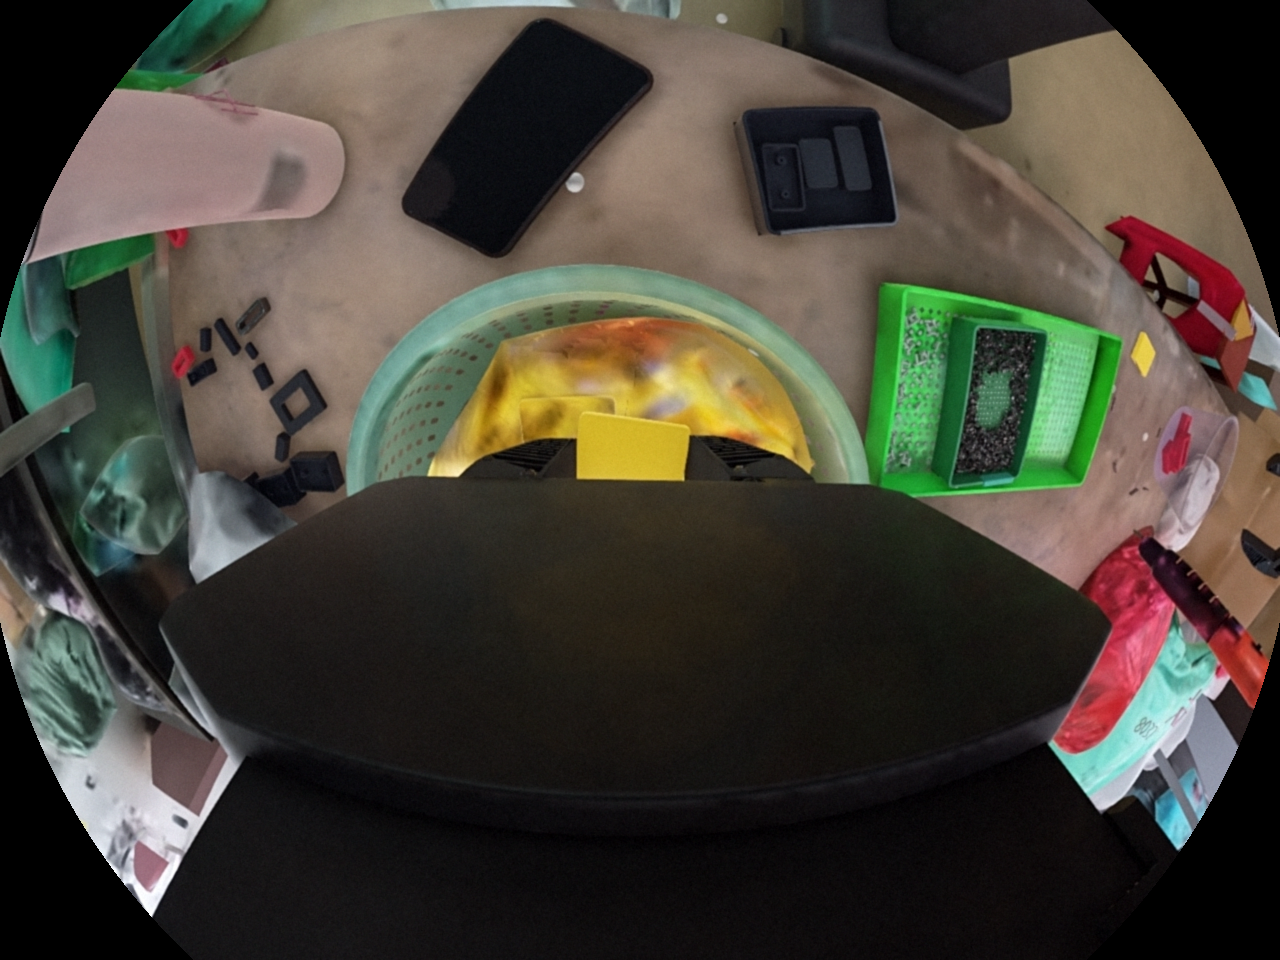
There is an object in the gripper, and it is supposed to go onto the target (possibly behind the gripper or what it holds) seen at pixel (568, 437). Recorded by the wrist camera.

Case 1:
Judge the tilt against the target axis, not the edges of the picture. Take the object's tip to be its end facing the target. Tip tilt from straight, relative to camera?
14° away from the camera.
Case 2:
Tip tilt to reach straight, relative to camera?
14° toward the camera.
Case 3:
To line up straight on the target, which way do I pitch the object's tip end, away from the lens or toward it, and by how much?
Toward the lens, 14°
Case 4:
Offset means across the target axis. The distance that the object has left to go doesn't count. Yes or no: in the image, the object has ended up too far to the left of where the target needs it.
No
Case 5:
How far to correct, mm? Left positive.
26 mm
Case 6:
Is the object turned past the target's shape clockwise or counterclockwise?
clockwise
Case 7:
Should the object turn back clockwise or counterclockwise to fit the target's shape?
counterclockwise
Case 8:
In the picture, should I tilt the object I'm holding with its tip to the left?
Yes
